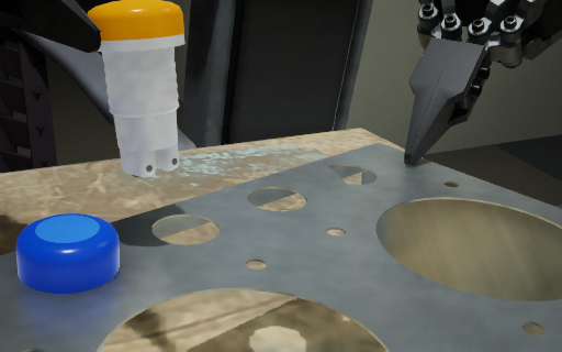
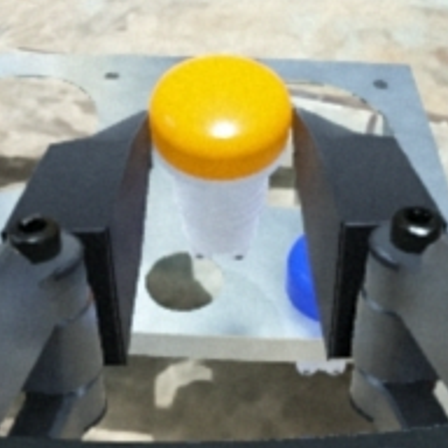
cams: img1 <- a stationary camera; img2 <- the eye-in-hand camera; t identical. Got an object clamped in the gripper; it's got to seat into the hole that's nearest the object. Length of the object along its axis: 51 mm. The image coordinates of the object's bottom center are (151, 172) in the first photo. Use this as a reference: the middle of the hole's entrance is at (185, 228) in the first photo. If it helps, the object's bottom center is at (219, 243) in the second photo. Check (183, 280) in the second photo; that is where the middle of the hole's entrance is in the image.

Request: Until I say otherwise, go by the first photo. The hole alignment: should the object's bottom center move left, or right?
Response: right
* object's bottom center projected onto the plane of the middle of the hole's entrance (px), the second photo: (220, 295)

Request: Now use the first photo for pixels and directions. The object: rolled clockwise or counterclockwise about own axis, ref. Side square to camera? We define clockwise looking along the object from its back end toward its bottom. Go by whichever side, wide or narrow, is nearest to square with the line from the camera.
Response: counterclockwise

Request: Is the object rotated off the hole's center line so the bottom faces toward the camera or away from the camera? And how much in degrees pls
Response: 7° toward

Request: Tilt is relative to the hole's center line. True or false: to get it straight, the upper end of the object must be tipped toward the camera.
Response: True

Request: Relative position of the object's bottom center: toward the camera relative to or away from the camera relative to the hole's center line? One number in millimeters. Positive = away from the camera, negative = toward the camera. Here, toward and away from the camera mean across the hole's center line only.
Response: -2

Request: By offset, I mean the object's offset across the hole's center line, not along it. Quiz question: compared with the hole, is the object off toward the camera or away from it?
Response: Toward it
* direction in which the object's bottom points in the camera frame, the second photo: [-0.02, 0.66, 0.76]
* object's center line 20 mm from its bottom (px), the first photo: (144, 107)

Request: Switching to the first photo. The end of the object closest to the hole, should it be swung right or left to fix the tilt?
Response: It should be swung left.

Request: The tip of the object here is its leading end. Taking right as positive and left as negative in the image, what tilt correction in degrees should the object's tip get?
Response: -6°
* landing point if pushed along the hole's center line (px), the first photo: (151, 232)
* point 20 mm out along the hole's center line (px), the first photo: (187, 170)

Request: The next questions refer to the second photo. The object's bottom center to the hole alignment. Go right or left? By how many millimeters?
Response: 10 mm left

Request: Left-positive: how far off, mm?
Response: -10 mm
